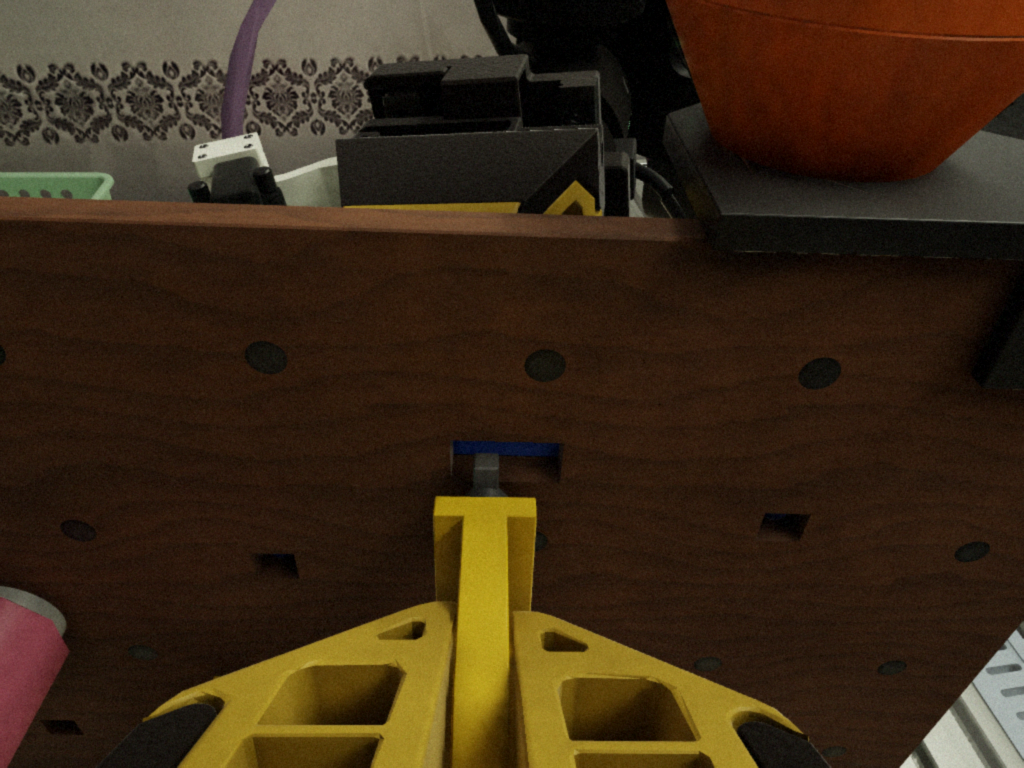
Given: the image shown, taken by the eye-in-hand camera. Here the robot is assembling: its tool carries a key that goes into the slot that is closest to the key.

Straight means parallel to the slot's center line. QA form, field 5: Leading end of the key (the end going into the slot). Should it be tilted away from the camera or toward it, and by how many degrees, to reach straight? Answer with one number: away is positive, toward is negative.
-6.7°
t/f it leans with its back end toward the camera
true
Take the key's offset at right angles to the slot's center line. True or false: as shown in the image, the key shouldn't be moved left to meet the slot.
True
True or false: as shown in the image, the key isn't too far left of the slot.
False
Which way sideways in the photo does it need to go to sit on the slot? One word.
right
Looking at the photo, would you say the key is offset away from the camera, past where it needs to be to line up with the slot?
Yes
